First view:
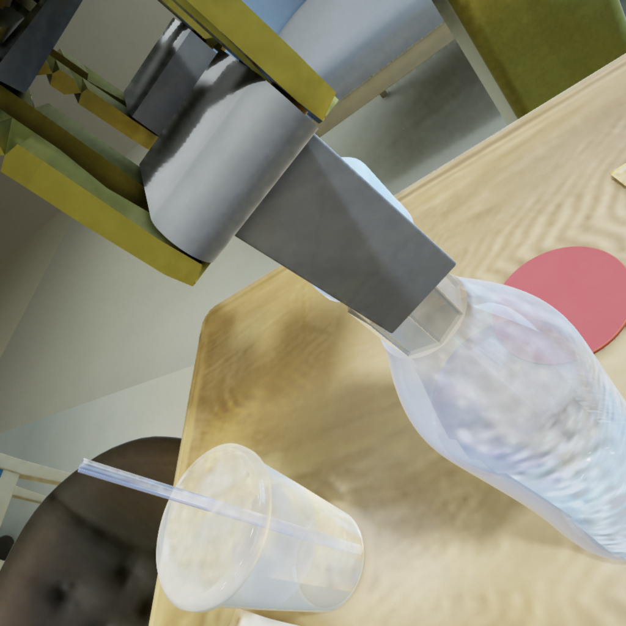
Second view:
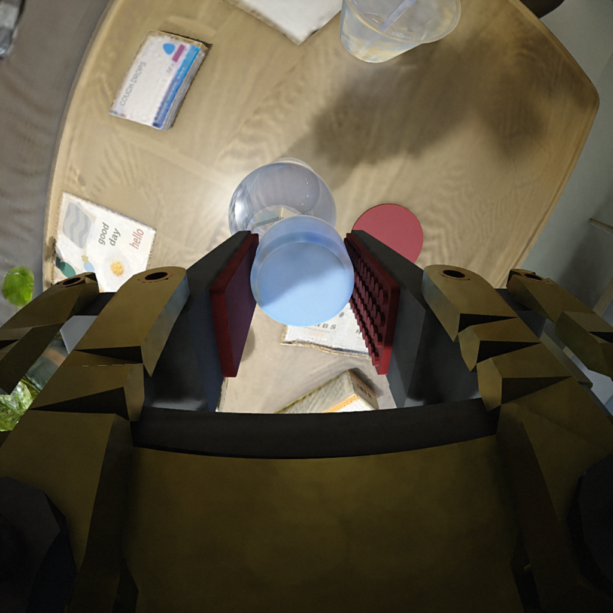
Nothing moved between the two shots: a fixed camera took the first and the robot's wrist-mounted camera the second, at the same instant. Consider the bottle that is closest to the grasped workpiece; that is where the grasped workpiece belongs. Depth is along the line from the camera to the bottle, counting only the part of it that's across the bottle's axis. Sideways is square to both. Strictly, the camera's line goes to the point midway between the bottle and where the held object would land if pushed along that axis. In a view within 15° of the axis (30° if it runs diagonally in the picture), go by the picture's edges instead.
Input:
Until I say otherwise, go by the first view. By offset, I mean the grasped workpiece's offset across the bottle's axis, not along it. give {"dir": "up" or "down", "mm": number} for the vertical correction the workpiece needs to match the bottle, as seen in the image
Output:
{"dir": "down", "mm": 2}

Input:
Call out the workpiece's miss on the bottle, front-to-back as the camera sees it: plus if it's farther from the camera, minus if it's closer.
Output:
+9 mm

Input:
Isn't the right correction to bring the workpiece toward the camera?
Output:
Yes

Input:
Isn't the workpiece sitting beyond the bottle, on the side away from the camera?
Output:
Yes
